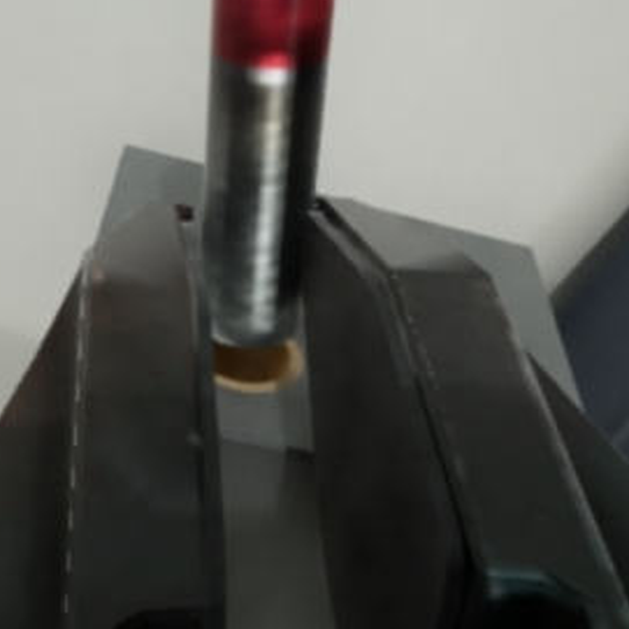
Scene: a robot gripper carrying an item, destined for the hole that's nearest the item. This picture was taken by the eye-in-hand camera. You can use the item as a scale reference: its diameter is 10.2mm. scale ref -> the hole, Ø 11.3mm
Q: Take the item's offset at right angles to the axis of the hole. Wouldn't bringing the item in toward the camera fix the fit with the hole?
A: No

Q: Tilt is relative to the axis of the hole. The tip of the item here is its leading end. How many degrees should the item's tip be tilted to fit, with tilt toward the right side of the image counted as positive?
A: -12°
